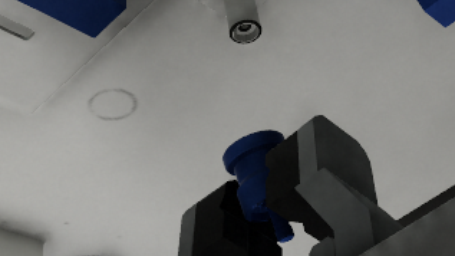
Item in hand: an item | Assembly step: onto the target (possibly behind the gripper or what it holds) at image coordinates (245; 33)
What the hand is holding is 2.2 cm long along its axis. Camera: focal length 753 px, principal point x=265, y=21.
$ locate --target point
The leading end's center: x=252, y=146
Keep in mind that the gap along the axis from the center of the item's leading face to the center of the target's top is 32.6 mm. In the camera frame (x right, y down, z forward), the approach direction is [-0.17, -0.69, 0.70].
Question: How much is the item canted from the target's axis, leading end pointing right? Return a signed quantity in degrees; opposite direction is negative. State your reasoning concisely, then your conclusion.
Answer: Leading end at x=252, y=146
20 mm back along its center line: x=284, y=228
If it were straight, that would be at x=267, y=224
The difference has a component of 15.8 px right
At about 4.77 px/mm, that's 15.8 / 4.77 = 3.3 mm
Its tail end leans asin(3.3 / 20) = 9° that way, so its leading end points left
Final answer: -9
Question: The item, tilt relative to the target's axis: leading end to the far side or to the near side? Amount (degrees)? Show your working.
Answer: If it were straight, the item would be seen about 54° from end-on
It's seen about 66° from end-on
Its tail end leans 66 - 54 = 12° to the far side, so its leading end points to the near side
Final answer: Near side, 12 deg
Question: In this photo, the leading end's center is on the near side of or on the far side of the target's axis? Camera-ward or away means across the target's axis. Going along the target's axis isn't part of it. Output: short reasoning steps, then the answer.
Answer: Leading end at x=252, y=146, target at x=245, y=33
Gap along the axis ≈ 32.6 mm
Pushed straight on, it lands at x=233, y=43
Its miss has a component of 8.0 px to the far side
Scale that way ≈ 2.71 px/mm
Offset = 8.0 / 2.71 = 3.0 mm
Final answer: Far side
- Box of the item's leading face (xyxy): [221, 128, 283, 163]
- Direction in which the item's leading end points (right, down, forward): [-0.35, -0.77, 0.53]
